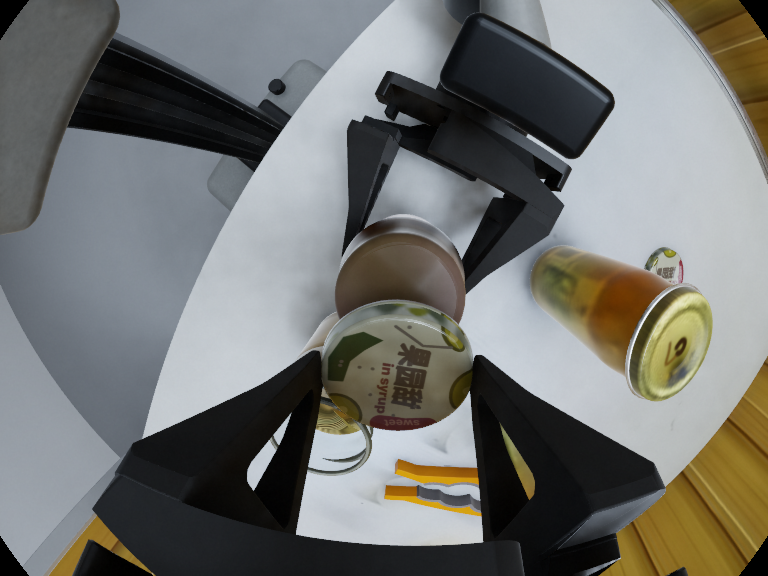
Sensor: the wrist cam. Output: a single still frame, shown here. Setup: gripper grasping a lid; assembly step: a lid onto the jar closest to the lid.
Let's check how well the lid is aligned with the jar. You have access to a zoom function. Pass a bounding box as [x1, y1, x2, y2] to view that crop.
[280, 150, 600, 470]
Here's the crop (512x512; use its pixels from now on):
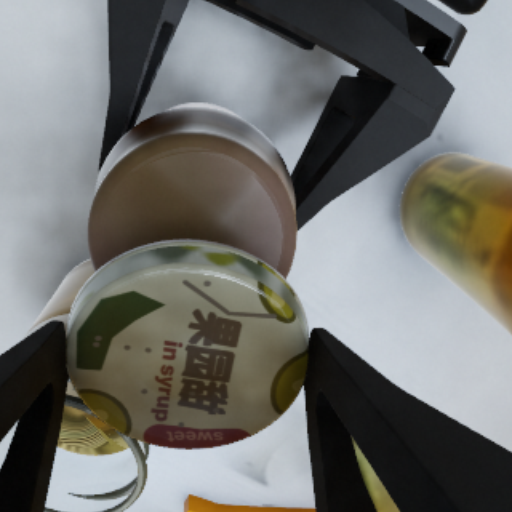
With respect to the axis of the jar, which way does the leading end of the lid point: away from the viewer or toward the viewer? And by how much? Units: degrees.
toward, 8.9°
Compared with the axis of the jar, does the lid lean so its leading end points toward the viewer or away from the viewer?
toward
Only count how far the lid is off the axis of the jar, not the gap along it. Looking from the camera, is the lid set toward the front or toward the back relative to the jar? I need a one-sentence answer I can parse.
It is set toward the back.
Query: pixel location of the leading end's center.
[187, 346]
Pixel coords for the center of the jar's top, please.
[191, 244]
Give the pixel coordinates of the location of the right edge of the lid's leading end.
[306, 351]
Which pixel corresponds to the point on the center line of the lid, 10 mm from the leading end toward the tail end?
[186, 373]
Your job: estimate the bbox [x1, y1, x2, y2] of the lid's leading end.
[68, 236, 307, 428]
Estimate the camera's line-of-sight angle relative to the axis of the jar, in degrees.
17.5°
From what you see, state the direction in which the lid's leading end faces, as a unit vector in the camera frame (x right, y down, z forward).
[0.06, -0.40, 0.91]
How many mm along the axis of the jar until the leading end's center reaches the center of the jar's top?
8.4 mm
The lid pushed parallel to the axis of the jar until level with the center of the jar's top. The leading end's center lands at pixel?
[188, 330]
